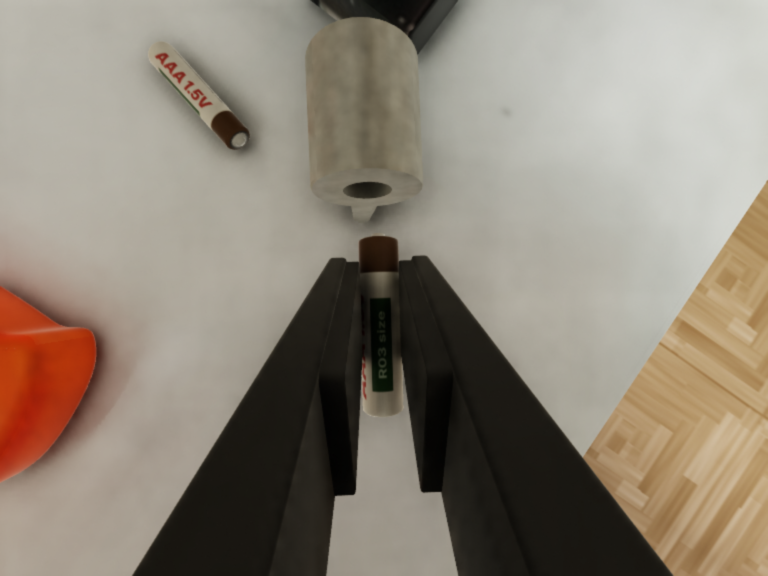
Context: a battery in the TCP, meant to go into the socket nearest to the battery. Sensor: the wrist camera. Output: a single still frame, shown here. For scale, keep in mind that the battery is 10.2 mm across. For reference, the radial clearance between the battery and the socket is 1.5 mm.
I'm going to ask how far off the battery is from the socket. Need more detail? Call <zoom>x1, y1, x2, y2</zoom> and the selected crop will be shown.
<zoom>170, 150, 470, 450</zoom>
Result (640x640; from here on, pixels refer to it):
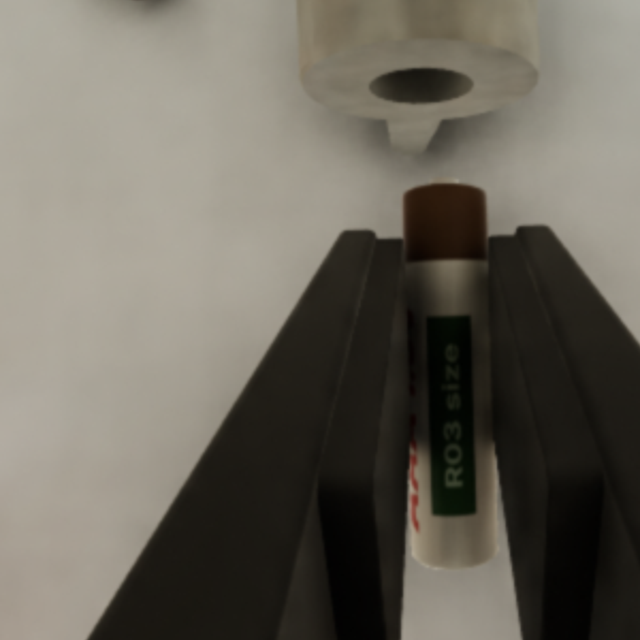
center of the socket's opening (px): (421, 87)
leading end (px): (443, 180)
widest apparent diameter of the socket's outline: 105 px
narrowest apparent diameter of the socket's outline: 36 px
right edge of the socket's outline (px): (473, 85)
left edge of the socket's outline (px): (369, 89)
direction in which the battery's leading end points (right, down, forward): [-0.03, -1.00, 0.03]
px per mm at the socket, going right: 7.9
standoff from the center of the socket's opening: 12.8 mm
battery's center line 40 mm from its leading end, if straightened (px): (458, 515)
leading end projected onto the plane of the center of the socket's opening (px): (439, 73)

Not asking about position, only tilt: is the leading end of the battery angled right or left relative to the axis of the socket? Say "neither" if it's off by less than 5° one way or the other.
neither

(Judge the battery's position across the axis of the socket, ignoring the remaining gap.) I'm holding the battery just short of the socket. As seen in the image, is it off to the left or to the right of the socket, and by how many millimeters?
To the right, 2.2 mm

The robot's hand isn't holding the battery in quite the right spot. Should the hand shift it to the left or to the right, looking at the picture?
It should shift it to the left.

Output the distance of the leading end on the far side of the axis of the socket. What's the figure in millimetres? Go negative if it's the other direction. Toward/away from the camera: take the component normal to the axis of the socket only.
-4.6

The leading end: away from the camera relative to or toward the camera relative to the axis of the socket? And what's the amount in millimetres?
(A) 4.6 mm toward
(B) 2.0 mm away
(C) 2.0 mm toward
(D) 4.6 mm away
A
